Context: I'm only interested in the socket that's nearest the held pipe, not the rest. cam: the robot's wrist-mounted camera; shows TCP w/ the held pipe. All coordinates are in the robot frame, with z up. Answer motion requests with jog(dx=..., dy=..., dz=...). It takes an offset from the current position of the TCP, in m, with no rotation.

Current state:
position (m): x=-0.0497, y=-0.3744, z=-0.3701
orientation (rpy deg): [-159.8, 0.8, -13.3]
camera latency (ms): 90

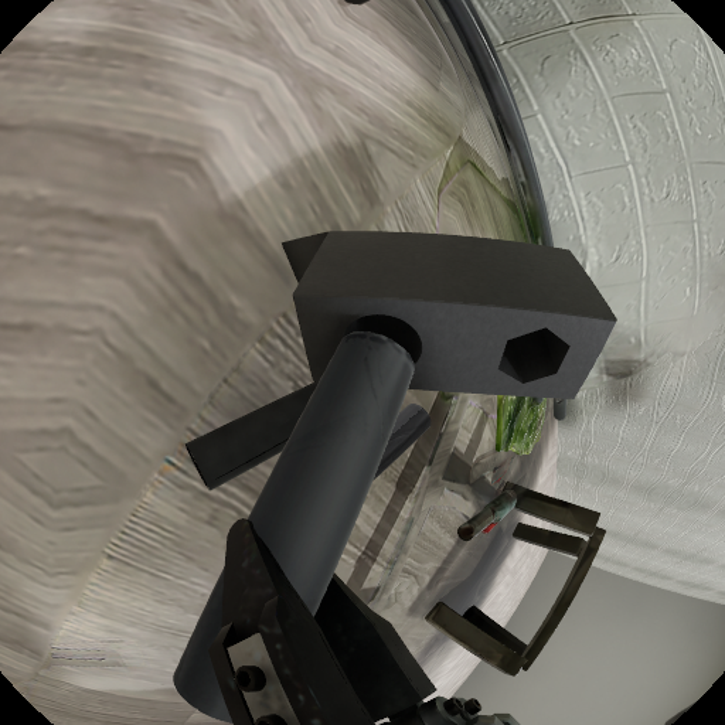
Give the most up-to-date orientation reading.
[-159.8, 0.8, -13.3]
